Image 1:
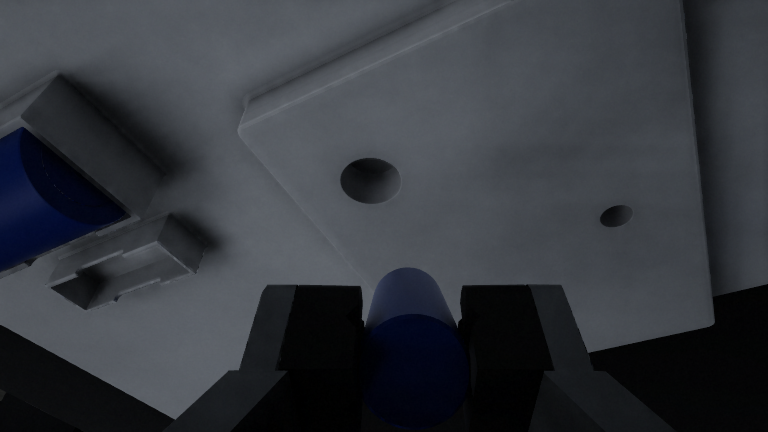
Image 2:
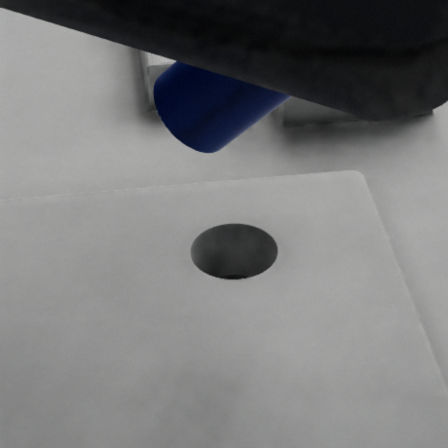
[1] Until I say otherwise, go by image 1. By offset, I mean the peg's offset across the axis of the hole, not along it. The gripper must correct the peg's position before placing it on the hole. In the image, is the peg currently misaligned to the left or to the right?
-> To the right
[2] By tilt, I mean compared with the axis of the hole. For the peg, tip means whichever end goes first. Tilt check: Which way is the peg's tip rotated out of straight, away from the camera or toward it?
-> The tip is rotated 43° away from the camera.
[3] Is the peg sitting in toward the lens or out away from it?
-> out
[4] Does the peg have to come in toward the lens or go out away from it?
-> in
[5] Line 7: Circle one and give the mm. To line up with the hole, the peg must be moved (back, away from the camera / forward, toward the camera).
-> Forward, toward the camera, 4 mm
